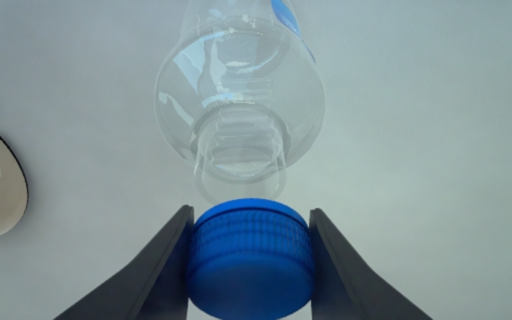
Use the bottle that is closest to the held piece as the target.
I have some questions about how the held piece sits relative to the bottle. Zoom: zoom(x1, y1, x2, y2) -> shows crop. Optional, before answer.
zoom(120, 100, 340, 320)
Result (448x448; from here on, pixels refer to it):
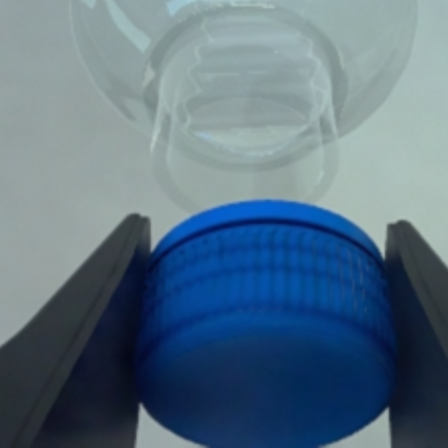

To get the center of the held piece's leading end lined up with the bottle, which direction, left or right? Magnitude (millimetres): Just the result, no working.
2.6 mm left

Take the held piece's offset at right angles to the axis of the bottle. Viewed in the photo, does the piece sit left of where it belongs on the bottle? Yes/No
No

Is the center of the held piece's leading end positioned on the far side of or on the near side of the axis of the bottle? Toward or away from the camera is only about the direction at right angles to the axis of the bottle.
far side

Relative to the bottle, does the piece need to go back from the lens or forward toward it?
Forward toward the lens, 9.2 mm.

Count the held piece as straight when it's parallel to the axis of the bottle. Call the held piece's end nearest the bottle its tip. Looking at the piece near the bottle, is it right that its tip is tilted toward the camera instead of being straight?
Yes

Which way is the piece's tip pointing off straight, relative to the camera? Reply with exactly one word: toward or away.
toward
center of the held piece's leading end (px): (265, 281)
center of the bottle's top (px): (245, 162)
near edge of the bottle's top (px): (243, 84)
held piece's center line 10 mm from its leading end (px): (266, 348)
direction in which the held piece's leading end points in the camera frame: [-0.02, -0.65, 0.76]
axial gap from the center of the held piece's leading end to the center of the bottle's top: 13.6 mm
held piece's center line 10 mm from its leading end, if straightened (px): (267, 345)
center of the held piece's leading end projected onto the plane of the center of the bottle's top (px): (264, 209)
